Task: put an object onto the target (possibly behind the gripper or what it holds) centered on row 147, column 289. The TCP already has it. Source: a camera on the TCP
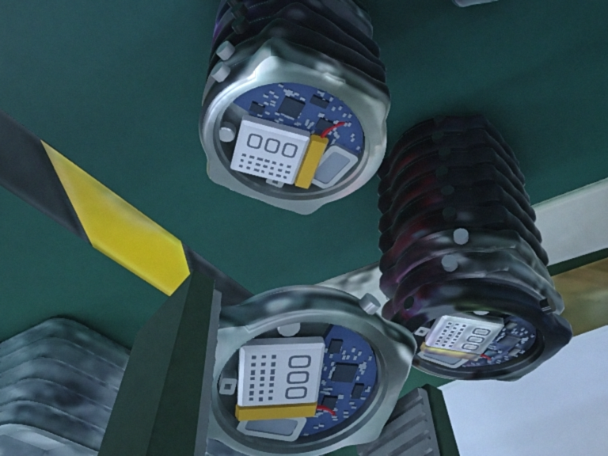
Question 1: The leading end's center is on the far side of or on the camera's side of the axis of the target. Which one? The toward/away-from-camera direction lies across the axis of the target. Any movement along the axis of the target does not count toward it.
far side
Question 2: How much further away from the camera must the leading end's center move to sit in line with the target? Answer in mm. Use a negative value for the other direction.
-23.0
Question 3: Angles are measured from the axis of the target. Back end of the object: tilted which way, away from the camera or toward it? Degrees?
Toward the camera, 21°
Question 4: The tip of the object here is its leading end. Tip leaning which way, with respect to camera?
Away from the camera.
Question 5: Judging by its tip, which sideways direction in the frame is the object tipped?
Left
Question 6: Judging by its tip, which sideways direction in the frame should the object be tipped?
Right
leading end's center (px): [294, 361]
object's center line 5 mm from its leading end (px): [298, 377]
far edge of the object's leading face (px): [291, 428]
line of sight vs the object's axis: 44°
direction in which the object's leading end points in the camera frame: [-0.16, -0.50, 0.85]
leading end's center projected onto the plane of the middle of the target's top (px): [311, 213]
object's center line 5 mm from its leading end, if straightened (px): [292, 382]
